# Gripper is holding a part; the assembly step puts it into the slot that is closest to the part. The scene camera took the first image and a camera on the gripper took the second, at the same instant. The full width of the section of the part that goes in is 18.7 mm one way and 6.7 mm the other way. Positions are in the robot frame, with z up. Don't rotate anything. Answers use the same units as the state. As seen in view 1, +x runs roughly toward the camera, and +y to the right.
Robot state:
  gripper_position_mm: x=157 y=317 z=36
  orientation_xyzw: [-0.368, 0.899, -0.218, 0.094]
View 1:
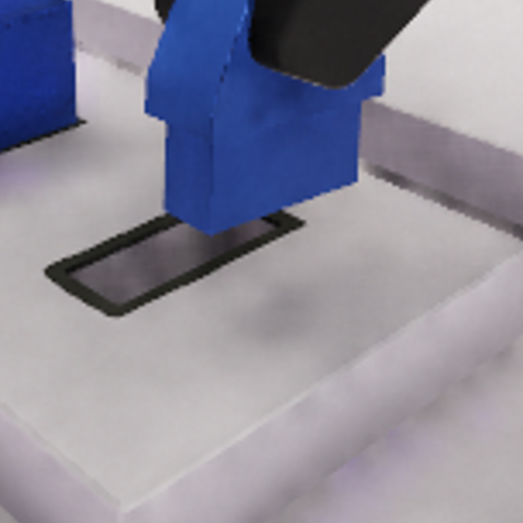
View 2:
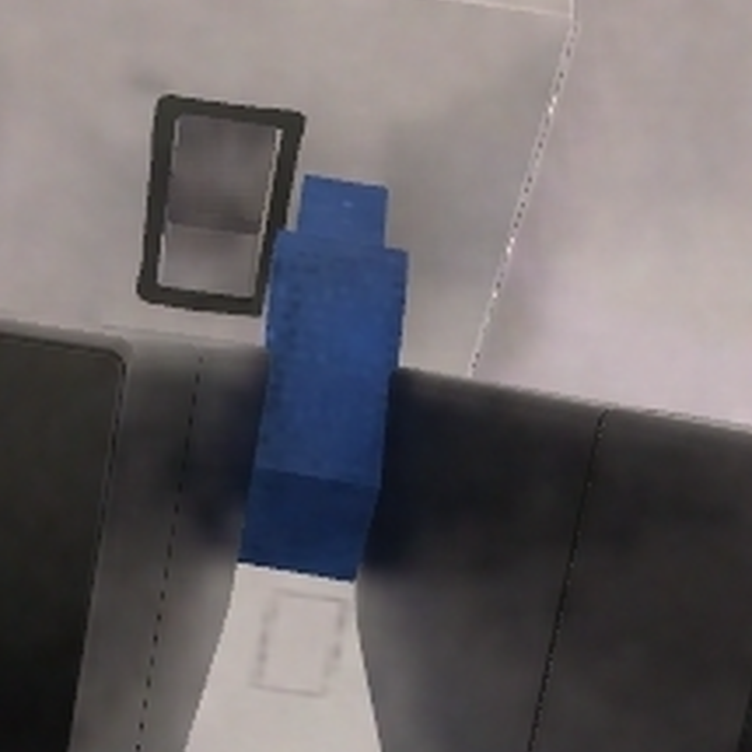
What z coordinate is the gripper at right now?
36

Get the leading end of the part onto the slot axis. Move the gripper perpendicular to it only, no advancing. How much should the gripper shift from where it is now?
x=-5 y=-8 z=0
